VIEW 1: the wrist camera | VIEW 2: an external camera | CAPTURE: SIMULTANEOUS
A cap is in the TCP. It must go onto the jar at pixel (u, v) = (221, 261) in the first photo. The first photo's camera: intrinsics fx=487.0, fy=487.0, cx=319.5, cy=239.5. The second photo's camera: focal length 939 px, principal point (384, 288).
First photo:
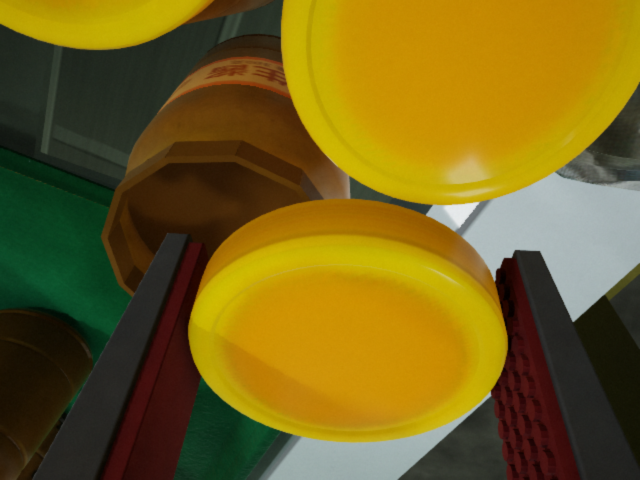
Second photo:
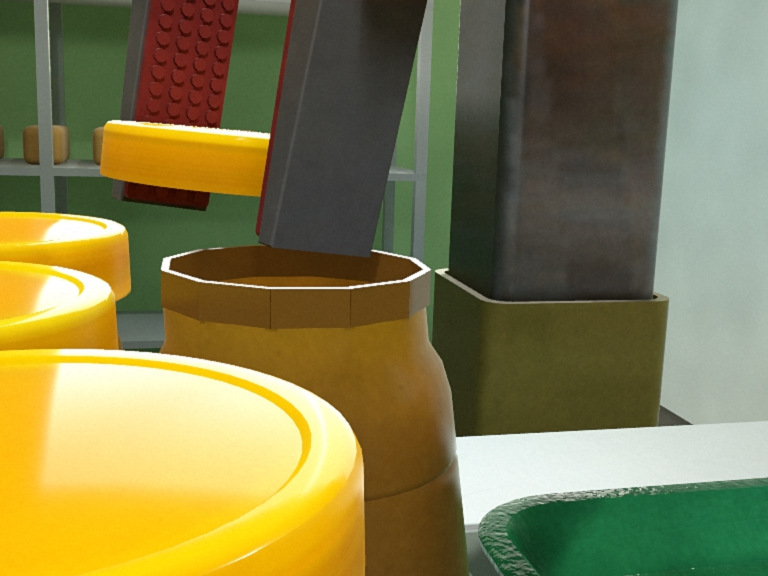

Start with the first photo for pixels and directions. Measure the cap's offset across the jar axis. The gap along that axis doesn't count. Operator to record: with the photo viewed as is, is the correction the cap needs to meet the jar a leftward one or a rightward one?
Leftward
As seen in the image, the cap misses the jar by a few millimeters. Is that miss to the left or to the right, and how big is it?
To the right, 28 mm
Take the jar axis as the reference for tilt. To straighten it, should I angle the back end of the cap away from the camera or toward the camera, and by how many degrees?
Toward the camera, 4 degrees
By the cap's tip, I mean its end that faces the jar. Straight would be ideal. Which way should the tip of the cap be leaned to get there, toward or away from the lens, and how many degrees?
Away from the lens, 4°
